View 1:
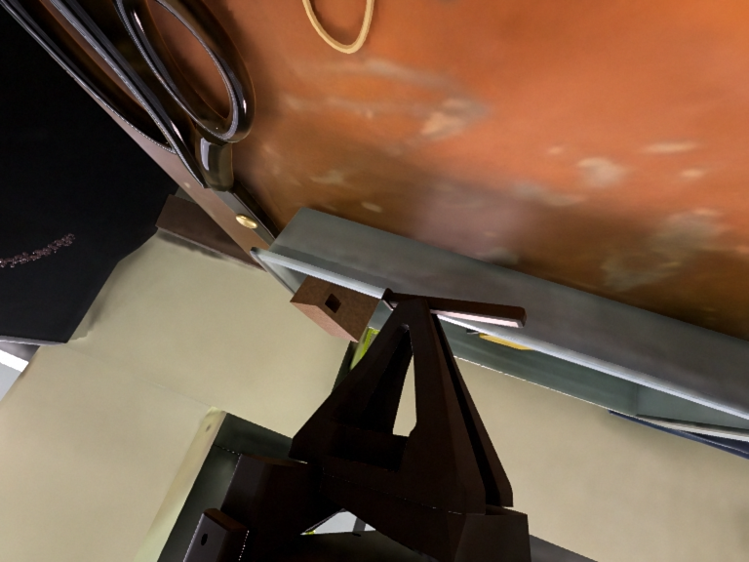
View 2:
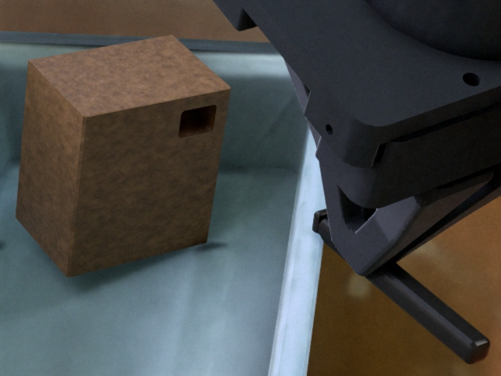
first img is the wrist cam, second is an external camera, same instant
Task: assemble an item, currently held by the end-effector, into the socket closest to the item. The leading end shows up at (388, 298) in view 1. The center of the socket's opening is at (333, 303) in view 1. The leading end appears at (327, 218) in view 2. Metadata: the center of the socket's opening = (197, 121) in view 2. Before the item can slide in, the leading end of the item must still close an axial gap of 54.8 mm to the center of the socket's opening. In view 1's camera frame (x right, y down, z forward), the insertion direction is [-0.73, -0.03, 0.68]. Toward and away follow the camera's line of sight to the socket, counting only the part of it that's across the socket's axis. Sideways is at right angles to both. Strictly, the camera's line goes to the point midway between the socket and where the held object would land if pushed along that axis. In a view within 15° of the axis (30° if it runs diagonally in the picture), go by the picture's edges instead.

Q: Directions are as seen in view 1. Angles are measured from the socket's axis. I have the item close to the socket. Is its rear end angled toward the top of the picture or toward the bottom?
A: Bottom
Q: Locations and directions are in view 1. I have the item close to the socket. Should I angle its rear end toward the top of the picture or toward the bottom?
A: Top
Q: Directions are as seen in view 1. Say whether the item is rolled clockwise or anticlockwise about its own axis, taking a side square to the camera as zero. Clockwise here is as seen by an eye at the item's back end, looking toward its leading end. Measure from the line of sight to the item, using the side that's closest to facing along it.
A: Clockwise
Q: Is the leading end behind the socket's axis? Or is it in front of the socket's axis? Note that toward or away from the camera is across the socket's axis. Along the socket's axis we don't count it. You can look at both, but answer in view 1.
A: In front
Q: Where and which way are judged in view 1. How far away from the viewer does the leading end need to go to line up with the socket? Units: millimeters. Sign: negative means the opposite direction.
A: 7
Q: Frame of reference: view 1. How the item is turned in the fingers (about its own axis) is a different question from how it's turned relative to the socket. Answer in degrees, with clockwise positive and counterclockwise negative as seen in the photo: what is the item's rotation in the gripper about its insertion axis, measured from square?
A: +6°
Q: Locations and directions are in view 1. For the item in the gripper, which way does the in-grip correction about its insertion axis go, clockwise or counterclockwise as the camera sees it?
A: counterclockwise
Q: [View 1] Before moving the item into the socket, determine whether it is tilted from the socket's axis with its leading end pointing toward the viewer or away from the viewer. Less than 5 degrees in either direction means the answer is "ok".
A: ok
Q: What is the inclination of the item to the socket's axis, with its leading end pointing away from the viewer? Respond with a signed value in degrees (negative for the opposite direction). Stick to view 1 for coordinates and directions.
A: 2
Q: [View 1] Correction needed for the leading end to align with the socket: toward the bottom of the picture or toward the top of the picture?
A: Down
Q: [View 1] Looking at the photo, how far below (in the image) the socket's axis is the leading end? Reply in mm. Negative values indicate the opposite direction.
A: -6
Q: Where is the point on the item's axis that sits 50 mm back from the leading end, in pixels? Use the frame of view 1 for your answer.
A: (476, 311)
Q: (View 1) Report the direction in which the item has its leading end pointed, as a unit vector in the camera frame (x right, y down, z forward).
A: [-0.70, -0.06, 0.71]
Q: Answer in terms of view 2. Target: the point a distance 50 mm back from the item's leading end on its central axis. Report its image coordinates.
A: (440, 312)
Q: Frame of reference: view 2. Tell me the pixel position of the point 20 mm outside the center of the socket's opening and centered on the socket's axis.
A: (233, 155)
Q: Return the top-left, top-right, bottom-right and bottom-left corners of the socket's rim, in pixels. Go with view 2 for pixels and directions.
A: (181, 111), (217, 104), (213, 131), (177, 138)
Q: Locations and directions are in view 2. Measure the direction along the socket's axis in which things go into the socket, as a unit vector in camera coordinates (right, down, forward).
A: [-0.54, -0.52, 0.66]
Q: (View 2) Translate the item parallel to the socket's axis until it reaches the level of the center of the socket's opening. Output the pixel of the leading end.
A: (222, 121)
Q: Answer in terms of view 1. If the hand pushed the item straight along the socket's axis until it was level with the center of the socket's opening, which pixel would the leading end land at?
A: (326, 293)
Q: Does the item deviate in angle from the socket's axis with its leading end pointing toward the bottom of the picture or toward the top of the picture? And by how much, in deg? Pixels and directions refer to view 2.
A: Down, 2 degrees
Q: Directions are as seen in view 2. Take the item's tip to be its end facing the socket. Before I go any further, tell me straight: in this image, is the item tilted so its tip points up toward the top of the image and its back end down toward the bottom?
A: No
